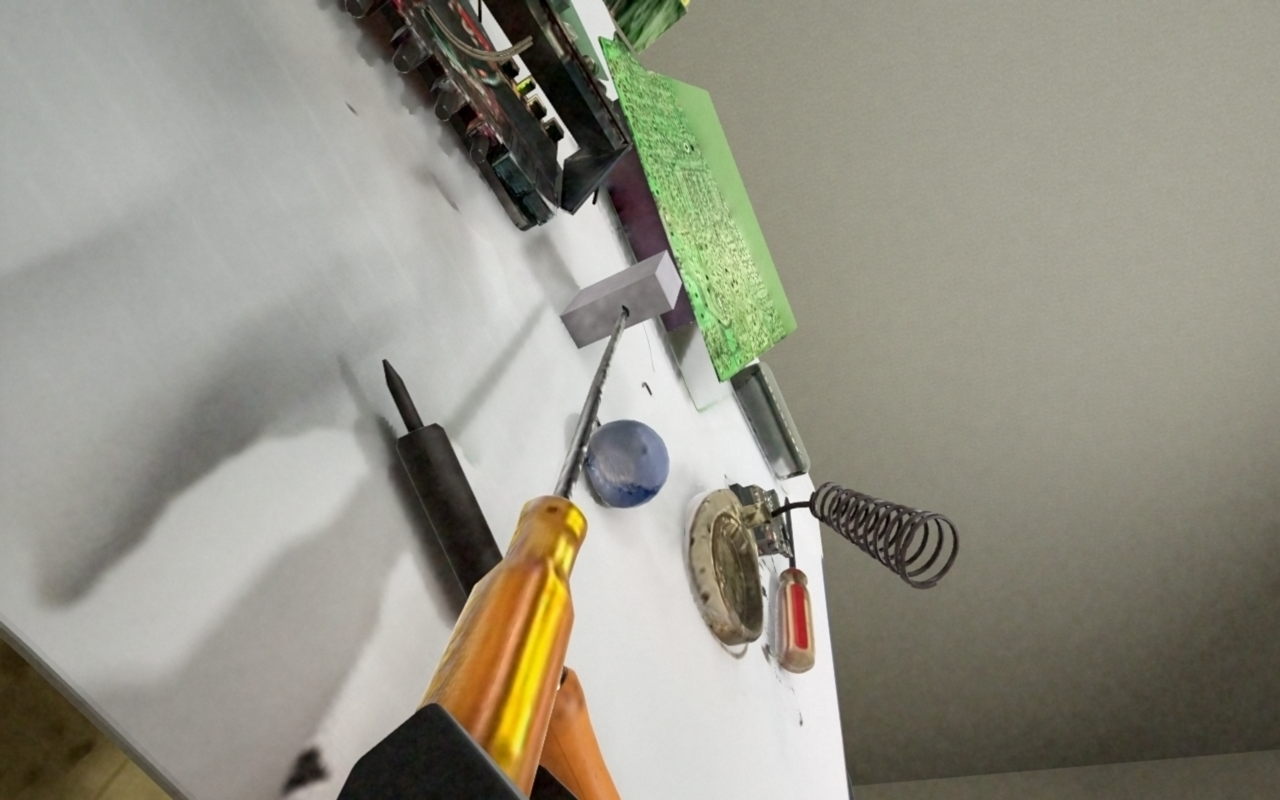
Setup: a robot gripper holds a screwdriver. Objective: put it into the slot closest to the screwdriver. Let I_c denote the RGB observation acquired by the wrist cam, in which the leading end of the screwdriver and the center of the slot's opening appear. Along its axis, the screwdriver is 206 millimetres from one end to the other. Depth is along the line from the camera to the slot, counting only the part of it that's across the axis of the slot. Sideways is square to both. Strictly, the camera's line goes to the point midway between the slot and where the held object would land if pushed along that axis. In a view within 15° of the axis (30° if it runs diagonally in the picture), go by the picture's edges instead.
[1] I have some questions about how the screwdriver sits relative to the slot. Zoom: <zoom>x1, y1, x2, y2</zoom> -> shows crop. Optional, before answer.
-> <zoom>570, 270, 670, 370</zoom>
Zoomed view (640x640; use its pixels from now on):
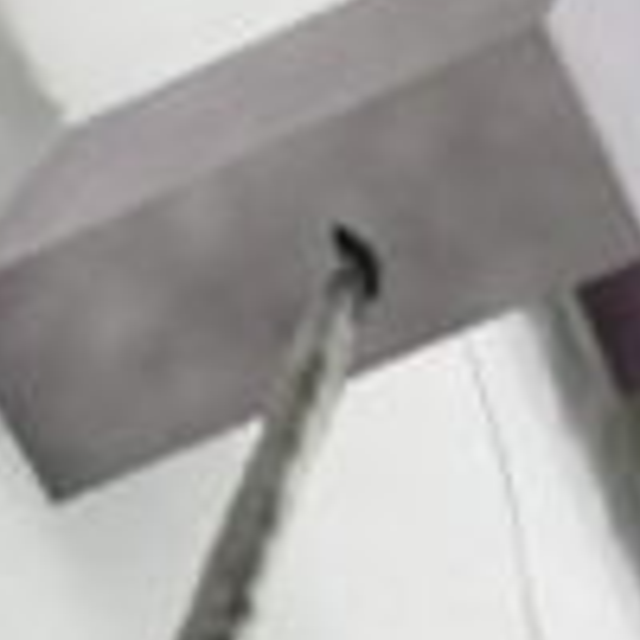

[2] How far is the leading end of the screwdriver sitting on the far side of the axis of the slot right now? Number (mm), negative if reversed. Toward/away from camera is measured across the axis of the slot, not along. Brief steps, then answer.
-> Leading end at (353, 276), slot at (359, 261)
Gap along the axis ≈ 1.6 mm
Pushed straight in, it lands at (357, 268)
Its miss has a component of 7.4 px to the far side
Scale that way ≈ 13.35 px/mm
Offset = 7.4 / 13.35 = 0.6 mm
Answer: 0.6

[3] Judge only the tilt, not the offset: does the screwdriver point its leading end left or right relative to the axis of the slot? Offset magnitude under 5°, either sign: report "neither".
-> neither

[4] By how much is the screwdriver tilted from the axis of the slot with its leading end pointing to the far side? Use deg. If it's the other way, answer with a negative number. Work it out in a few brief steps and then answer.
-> Leading end at (353, 276)
30 mm back along its center line: (280, 473)
If it were straight, that would be at (264, 445)
The difference has a component of 17.8 px to the far side
At about 14.5 px/mm, that's 17.8 / 14.5 = 1.2 mm
Its rear end leans asin(1.2 / 30) = 2° that way, so its leading end points to the near side
Answer: -2
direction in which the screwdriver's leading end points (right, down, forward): [0.13, -0.54, 0.83]
